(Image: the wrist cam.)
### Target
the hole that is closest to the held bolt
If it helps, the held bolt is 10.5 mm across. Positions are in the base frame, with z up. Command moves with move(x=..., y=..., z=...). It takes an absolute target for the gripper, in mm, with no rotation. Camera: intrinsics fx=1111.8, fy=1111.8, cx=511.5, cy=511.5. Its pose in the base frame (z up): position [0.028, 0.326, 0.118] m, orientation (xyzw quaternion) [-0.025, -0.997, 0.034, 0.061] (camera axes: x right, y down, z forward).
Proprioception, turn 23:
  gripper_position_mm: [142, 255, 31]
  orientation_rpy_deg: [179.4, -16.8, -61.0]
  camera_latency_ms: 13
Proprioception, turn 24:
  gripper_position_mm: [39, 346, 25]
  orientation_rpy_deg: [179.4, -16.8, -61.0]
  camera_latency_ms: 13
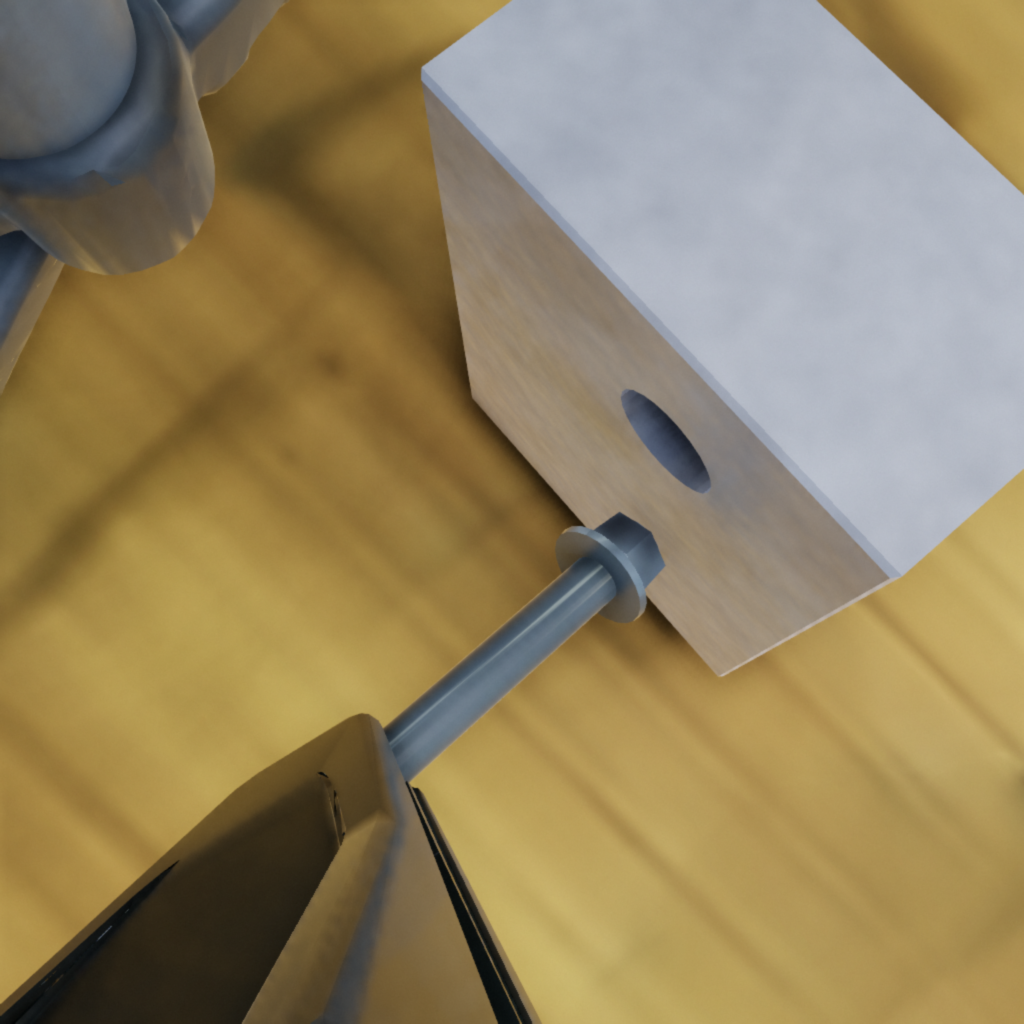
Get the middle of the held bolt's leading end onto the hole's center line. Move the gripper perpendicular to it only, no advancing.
move(x=43, y=341, z=33)
